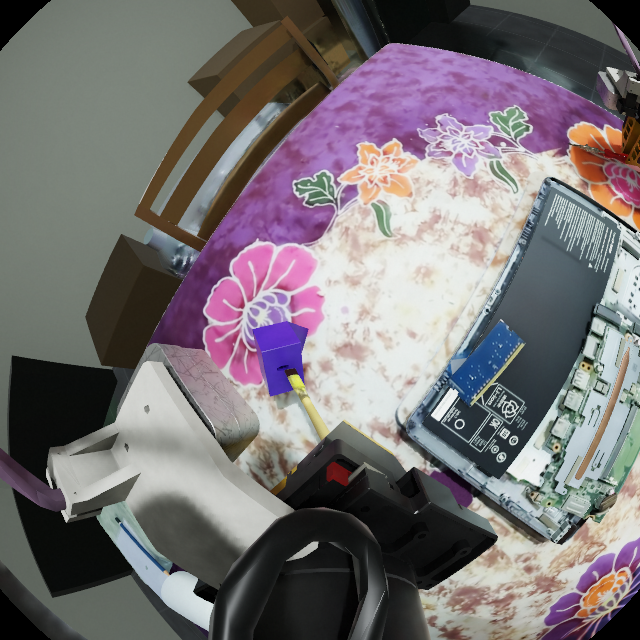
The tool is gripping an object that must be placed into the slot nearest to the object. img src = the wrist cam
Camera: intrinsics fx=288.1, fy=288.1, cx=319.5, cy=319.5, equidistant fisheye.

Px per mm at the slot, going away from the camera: 0.9
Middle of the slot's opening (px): x=283, y=368
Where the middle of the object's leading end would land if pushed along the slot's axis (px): x=288, y=366
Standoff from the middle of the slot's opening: 0.0042 m
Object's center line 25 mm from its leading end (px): x=299, y=387

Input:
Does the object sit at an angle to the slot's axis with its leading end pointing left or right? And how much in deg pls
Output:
0°

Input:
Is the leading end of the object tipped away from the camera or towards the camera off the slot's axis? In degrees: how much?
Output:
1° away
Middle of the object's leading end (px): x=289, y=369
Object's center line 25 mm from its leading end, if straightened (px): x=299, y=387
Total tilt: 1°
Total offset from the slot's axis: 0.0047 m
